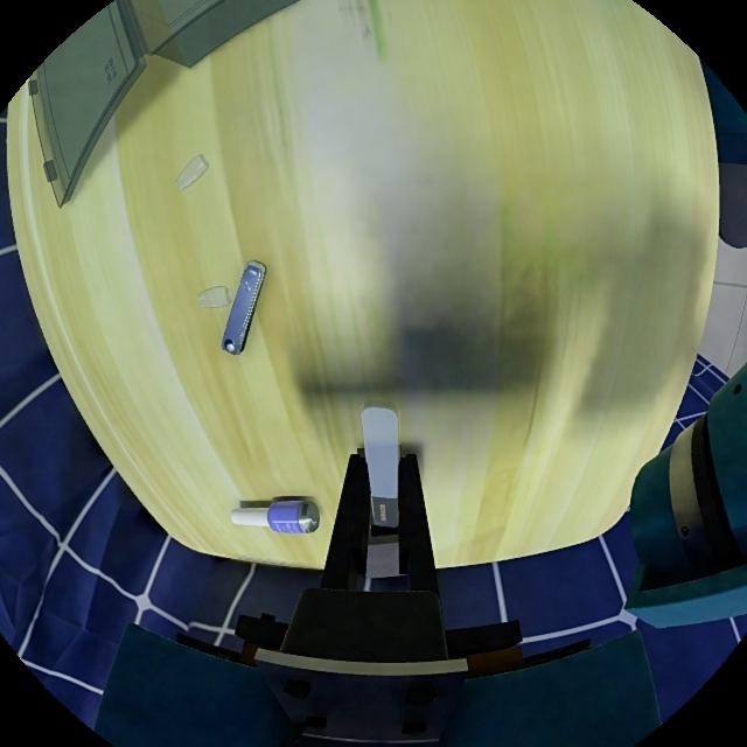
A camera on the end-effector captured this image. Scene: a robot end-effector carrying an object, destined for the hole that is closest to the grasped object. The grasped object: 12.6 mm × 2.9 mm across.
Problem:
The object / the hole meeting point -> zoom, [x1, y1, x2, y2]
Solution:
[340, 440, 460, 560]
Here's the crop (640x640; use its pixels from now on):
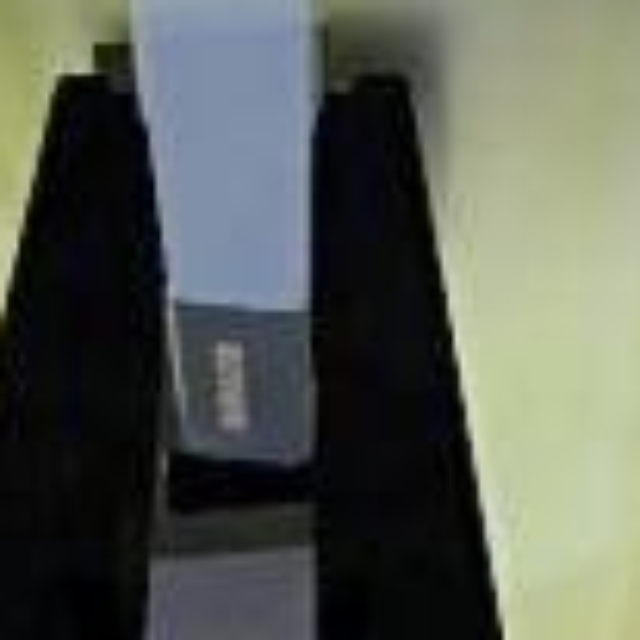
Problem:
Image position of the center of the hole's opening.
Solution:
(252, 475)
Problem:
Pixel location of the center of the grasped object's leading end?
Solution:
(248, 448)
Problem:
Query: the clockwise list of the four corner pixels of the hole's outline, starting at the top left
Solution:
(165, 452), (333, 436), (342, 498), (168, 514)
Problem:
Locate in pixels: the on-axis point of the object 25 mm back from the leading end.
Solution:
(241, 332)
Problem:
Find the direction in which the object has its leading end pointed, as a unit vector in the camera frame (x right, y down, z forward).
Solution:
[0.05, 0.79, 0.61]
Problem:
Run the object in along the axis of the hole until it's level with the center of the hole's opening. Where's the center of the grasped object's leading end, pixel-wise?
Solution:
(250, 474)
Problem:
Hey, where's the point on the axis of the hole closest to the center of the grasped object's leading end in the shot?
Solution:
(249, 450)
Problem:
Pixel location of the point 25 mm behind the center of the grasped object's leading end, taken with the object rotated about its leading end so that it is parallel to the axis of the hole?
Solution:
(233, 300)
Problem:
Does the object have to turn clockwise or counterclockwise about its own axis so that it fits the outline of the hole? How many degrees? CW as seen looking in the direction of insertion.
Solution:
12.1 deg counterclockwise
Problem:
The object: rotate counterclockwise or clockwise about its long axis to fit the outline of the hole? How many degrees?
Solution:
12.1 deg counterclockwise
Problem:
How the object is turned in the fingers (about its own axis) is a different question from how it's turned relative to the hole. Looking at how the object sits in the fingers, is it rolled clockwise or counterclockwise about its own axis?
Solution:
Clockwise
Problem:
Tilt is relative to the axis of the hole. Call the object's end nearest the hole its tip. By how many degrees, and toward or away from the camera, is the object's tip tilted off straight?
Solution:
8.2 degrees, away from the camera.
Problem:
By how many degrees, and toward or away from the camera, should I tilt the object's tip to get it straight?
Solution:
8.2 degrees, toward the camera.
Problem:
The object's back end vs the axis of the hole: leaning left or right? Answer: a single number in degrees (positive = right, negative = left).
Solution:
+1.0
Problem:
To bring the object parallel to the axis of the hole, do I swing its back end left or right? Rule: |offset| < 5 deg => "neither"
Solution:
neither
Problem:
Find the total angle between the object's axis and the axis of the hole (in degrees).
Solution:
8.3
